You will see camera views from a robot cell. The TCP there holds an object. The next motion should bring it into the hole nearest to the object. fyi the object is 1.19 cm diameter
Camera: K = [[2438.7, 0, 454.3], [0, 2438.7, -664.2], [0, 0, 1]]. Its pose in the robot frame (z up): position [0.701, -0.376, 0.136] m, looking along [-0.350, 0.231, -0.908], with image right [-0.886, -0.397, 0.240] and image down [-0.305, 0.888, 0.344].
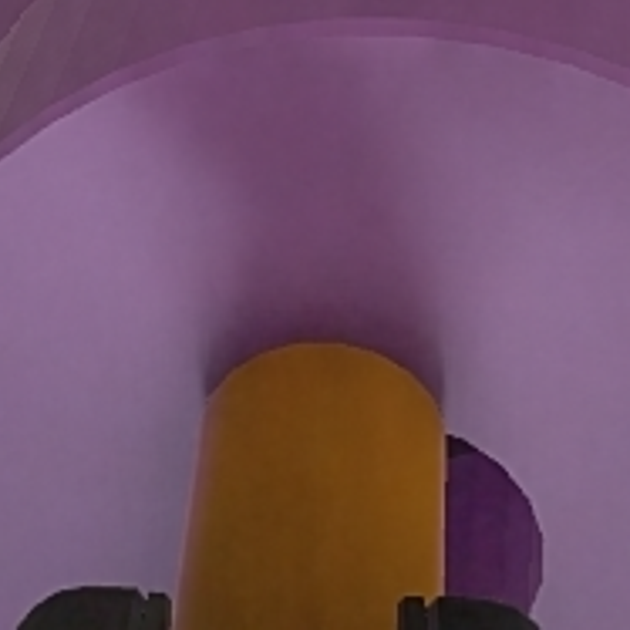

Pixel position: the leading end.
x=324, y=424
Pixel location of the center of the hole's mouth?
x=394, y=552
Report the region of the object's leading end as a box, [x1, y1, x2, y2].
[202, 325, 445, 520]
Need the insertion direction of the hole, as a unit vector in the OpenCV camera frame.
[0.06, -0.23, 0.97]
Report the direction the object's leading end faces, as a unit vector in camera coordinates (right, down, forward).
[0.01, -0.32, 0.95]
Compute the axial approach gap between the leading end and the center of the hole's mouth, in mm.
0.7
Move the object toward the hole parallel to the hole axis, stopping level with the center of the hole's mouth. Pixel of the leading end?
x=325, y=415
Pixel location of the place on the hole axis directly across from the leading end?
x=393, y=562
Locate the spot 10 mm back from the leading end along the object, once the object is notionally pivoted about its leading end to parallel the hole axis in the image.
x=299, y=572
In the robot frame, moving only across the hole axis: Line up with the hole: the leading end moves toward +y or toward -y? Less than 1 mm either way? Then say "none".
+y
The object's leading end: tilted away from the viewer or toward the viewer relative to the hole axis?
toward
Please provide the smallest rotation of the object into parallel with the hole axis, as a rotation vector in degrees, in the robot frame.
[4, 5, -1]
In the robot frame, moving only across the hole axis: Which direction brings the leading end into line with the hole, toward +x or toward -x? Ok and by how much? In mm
5.8 mm -x
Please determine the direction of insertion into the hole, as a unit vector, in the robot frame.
[-0.32, 0.00, -0.95]
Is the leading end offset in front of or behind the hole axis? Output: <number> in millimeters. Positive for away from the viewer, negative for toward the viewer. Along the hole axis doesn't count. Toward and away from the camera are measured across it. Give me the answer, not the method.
-7.2
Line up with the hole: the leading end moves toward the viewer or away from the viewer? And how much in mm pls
7.2 mm away
